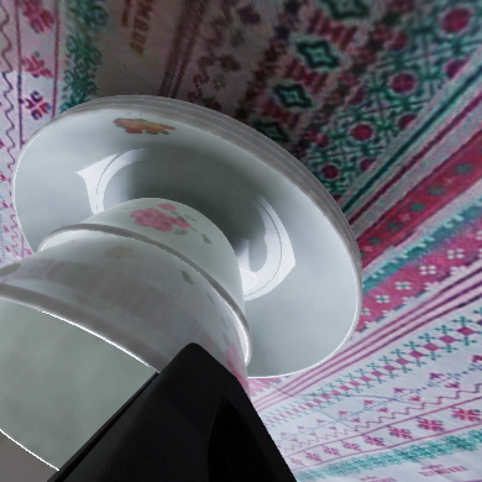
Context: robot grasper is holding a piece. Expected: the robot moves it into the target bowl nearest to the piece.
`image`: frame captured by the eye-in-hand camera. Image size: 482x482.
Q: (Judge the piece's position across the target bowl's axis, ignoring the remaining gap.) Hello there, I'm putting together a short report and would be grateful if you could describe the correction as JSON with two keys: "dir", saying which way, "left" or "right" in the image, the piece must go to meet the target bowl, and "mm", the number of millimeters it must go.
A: {"dir": "left", "mm": 1.0}
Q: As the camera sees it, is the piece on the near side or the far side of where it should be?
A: the near side
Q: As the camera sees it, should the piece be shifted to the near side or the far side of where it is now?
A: the far side
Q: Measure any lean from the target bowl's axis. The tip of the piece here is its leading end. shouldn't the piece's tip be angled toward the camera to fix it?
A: yes
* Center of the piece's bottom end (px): x=151, y=291
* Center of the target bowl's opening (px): x=135, y=315
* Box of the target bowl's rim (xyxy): [41, 231, 243, 379]
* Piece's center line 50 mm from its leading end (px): x=83, y=413
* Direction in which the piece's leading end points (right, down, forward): [0.37, -0.58, 0.72]
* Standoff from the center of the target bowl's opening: 0.0057 m
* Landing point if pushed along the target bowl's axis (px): x=157, y=281
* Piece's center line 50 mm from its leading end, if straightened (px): x=81, y=417
